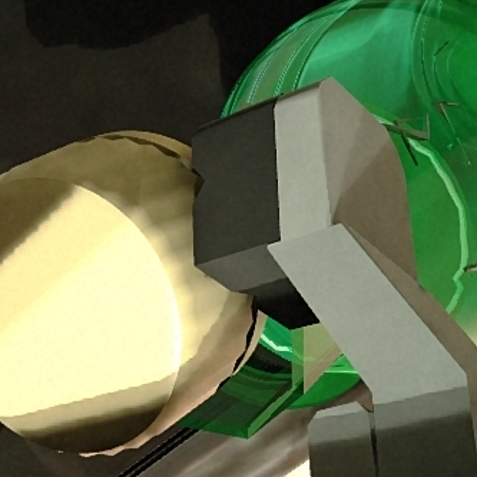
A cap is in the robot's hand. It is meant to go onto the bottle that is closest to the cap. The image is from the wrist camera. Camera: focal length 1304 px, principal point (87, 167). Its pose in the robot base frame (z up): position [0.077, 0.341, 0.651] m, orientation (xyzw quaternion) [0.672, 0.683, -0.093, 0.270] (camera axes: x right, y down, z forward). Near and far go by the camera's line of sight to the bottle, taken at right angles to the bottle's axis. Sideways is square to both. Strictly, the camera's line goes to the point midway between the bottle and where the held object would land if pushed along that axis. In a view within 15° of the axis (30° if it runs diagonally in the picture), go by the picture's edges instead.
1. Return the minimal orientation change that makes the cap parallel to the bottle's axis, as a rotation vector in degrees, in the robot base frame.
[-1, 2, 0]
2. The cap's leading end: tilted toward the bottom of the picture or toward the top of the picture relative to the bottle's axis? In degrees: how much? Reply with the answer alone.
down, 2.3°
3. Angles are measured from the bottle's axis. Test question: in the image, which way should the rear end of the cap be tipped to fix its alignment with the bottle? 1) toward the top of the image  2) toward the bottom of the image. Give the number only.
2
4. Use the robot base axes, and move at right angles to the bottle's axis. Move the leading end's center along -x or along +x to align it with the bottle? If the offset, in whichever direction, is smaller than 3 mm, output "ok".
+x
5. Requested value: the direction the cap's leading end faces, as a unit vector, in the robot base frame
[0.04, 0.02, -1.00]
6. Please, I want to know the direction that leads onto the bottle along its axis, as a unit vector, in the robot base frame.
[0.00, 0.00, -1.00]
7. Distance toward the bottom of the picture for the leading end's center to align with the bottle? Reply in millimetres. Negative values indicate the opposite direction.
11
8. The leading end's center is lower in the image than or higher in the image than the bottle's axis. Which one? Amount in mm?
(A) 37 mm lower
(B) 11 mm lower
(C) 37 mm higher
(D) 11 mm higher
D
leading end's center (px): (141, 267)
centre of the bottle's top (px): (207, 338)
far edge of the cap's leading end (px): (54, 335)
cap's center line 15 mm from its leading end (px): (70, 307)
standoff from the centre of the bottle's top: 10 mm
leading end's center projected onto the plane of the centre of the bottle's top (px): (180, 241)
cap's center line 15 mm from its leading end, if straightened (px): (73, 312)
